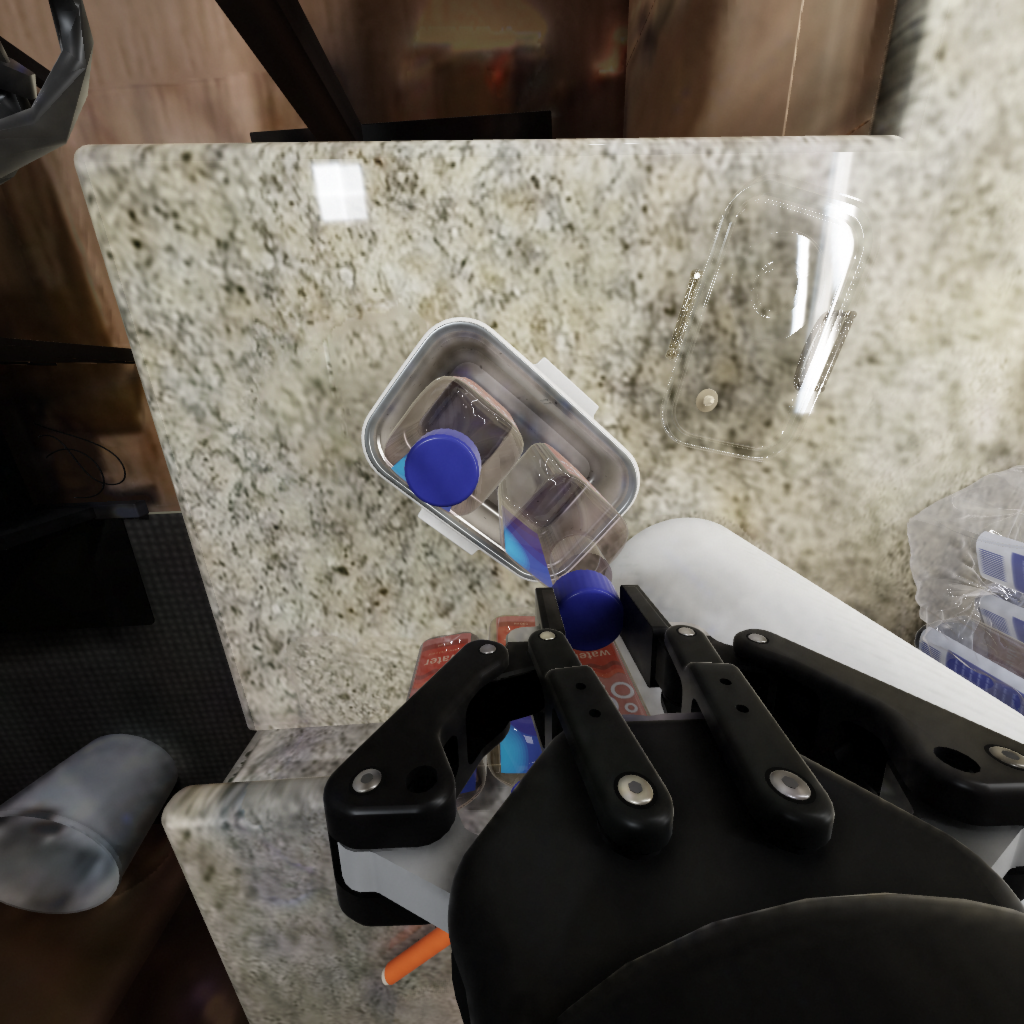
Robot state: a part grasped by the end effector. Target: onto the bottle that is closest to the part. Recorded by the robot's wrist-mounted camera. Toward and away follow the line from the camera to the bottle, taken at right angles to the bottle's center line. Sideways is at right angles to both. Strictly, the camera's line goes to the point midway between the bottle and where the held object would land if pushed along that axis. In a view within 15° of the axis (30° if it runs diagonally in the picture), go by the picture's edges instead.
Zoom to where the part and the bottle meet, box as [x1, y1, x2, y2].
[510, 520, 650, 660]
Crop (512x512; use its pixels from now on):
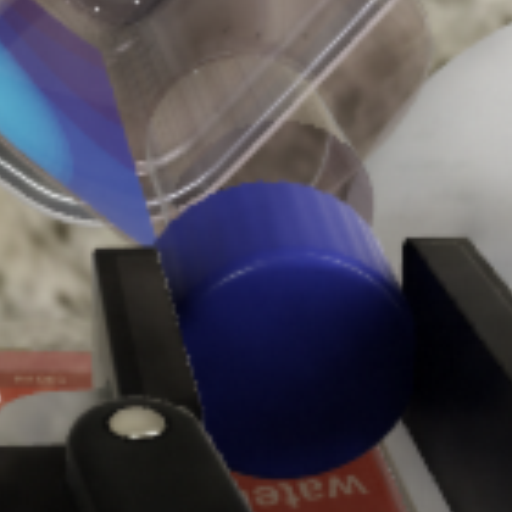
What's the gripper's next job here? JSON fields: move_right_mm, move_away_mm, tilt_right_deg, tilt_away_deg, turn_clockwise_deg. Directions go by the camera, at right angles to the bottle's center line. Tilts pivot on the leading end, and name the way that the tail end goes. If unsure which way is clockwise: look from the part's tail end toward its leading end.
{"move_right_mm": 4.8, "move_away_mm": -7.0, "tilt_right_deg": 2, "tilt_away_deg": 1, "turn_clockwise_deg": 0}
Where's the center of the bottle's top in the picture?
[271, 215]
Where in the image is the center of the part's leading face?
[263, 295]
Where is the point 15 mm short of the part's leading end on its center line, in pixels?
[287, 364]
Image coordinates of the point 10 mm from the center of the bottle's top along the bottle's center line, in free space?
[290, 256]
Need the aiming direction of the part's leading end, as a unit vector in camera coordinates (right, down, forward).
[-0.02, -0.31, 0.95]
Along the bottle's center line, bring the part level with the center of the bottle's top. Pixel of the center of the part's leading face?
[255, 275]
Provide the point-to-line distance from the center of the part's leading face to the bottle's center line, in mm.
8.5 mm
